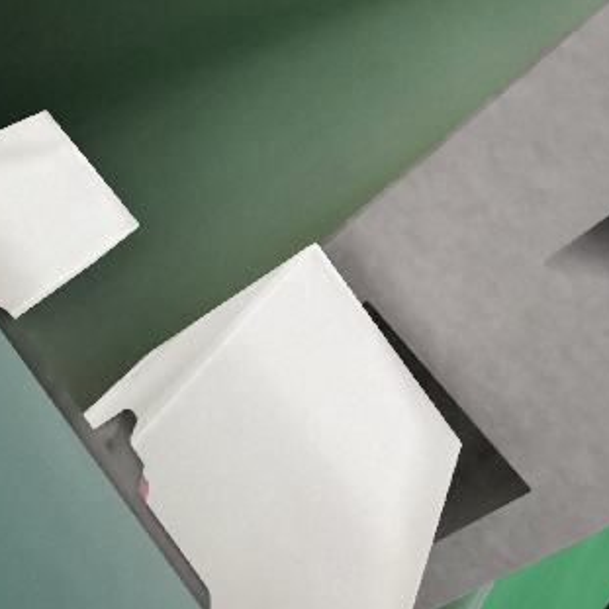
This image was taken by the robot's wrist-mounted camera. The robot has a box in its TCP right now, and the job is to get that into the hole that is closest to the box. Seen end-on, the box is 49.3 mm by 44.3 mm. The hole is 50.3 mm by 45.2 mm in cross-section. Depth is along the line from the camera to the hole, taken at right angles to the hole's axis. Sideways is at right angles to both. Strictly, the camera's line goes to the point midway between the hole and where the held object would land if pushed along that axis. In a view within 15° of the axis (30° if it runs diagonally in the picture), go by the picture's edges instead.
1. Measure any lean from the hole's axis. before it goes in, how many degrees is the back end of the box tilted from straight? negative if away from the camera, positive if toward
+14°

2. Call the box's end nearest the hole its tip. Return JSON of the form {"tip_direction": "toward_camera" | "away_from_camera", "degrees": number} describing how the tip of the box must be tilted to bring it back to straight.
{"tip_direction": "toward_camera", "degrees": 14}

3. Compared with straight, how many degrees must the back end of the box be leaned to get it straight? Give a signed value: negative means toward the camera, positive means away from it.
+14°

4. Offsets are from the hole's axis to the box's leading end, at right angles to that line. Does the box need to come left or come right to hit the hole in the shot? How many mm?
Right, 17.6 mm

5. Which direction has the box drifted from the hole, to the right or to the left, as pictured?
It has drifted to the left.

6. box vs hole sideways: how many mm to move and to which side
17.6 mm, right

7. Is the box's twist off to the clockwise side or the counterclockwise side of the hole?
clockwise

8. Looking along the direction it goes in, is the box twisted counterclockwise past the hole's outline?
No.

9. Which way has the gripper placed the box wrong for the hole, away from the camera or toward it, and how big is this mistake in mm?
Toward the camera, 5.6 mm.

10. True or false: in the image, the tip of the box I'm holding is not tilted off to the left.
False

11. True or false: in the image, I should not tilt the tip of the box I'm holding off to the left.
True
